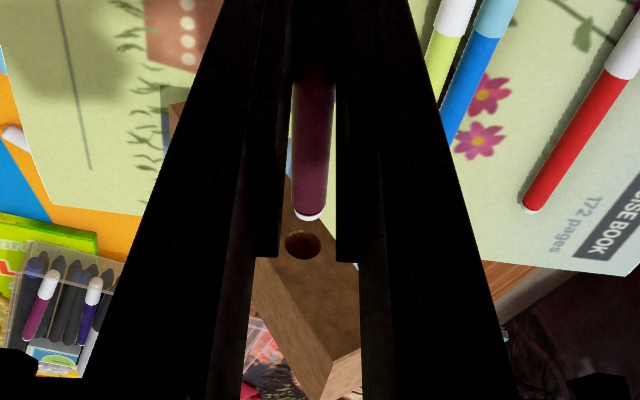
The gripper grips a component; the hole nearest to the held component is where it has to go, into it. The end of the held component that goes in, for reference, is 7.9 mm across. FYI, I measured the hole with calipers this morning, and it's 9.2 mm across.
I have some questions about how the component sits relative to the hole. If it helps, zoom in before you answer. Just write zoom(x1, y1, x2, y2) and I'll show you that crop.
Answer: zoom(190, 130, 390, 330)
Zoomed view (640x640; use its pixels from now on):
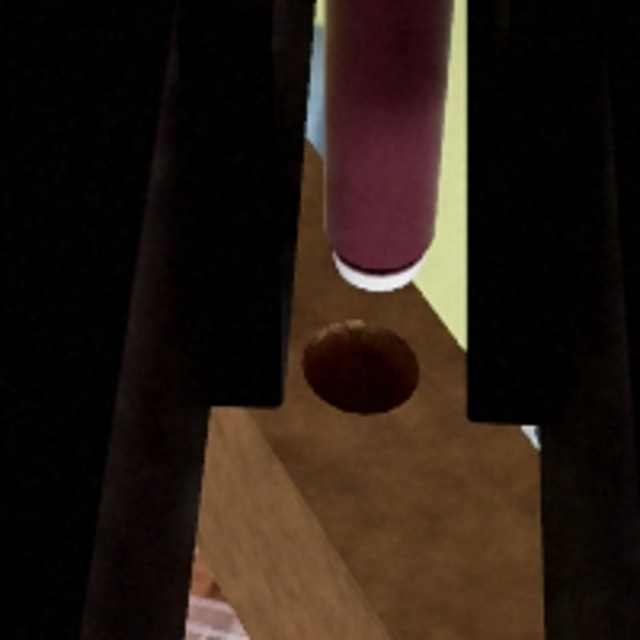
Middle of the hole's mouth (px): (361, 366)
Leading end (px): (378, 267)
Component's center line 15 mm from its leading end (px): (384, 130)
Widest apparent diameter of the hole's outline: 118 px
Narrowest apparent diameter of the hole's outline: 91 px
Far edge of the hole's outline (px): (371, 322)
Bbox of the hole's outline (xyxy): [302, 321, 419, 414]
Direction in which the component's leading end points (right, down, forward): [-0.04, 0.63, 0.78]
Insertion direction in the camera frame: [-0.16, 0.68, 0.72]
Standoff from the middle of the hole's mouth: 11.8 mm
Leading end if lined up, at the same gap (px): (384, 266)
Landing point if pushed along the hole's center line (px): (355, 367)
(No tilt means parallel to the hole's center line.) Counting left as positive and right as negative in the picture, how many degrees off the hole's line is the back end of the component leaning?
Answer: 6°
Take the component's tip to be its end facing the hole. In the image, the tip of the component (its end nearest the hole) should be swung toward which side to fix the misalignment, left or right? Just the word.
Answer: left
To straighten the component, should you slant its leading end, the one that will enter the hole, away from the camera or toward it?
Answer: toward
